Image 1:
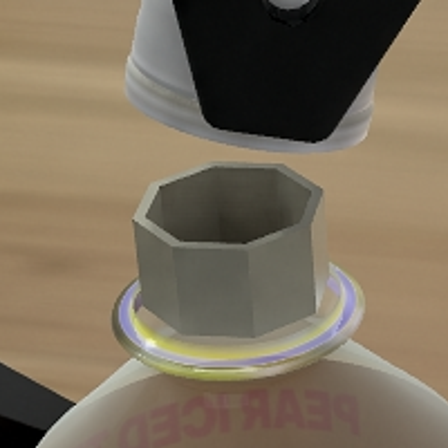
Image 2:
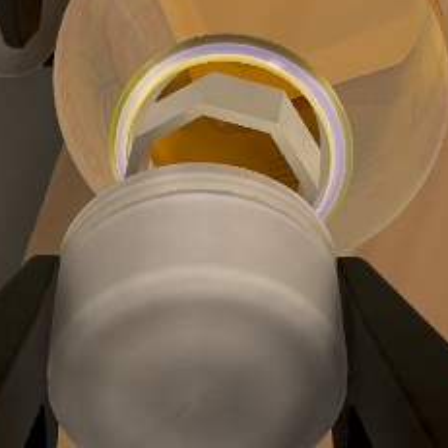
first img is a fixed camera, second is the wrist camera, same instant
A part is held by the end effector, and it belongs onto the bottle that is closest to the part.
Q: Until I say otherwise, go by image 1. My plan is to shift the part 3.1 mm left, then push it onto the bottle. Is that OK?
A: No. Tilt the part's tail end 14 degrees left and 8 degrees closer to the camera, pivoting on its leading end. Then make that move, and guide it straight on.

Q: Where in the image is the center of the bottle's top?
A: (228, 204)

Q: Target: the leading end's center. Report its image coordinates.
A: (246, 108)

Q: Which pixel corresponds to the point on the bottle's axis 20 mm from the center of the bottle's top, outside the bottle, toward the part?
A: (215, 56)

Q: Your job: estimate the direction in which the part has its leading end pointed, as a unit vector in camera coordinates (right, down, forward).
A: [-0.19, 0.89, 0.41]

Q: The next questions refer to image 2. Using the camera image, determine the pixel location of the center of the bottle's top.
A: (216, 199)

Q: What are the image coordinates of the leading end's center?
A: (197, 276)

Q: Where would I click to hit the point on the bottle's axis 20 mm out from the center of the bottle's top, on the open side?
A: (192, 281)

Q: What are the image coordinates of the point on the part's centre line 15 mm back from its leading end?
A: (198, 386)

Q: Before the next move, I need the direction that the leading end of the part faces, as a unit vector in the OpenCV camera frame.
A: [-0.02, -0.45, 0.89]

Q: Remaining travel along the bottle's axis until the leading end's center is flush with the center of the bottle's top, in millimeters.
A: 13.1 mm

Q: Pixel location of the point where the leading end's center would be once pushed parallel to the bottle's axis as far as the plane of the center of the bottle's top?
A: (212, 223)

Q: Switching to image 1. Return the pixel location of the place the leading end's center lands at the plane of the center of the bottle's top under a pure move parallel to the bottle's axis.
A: (254, 204)

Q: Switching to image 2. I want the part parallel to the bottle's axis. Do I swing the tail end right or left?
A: Left

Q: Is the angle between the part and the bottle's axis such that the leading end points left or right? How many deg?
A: Left, 11 degrees
